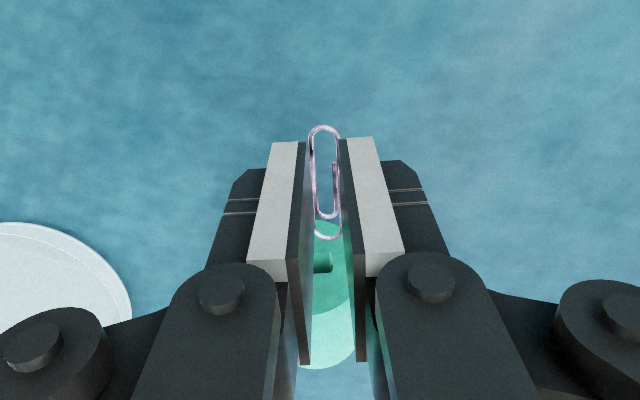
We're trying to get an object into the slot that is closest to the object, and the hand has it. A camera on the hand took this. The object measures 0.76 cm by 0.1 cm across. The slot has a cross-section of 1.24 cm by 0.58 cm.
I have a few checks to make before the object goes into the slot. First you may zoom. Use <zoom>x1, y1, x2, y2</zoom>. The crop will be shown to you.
<zoom>230, 120, 440, 330</zoom>
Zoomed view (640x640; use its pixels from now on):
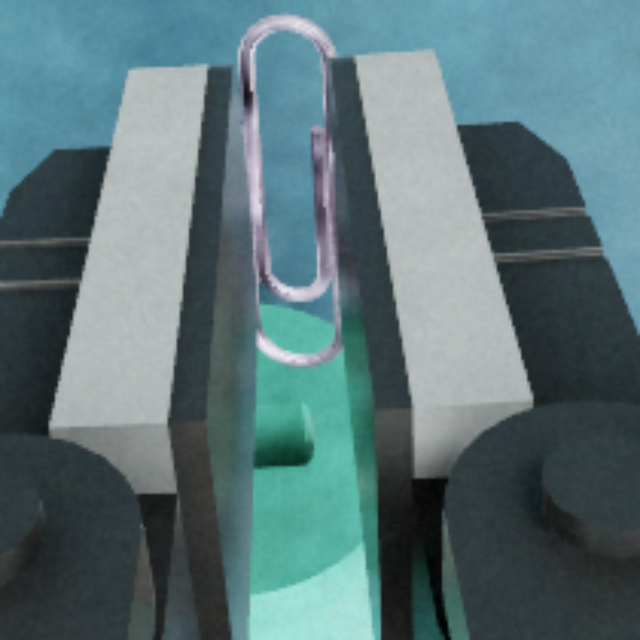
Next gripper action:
Swing the object's back end 16° towards the camera, pivoting on its leading end. Twist it 13° counterclockwise, as seen from its back end. Shift the object 5.6 mm left and 1.7 mm towards the camera. Then push it straight in.
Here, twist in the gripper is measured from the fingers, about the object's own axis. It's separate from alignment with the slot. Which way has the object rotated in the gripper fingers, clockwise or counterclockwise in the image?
Clockwise
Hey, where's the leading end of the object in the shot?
(300, 366)
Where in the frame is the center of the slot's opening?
(235, 437)
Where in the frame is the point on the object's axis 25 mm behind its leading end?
(280, 70)
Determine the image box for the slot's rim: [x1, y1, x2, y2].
[156, 402, 316, 474]
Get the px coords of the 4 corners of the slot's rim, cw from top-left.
(158, 412), (312, 402), (316, 464), (156, 474)
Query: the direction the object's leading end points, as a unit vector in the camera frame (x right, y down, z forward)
[0.06, 0.83, 0.56]
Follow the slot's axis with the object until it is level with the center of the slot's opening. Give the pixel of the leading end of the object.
(303, 411)
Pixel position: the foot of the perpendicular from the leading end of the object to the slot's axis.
(229, 393)
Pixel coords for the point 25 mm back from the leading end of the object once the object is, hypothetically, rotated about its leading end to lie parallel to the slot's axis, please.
(282, 131)
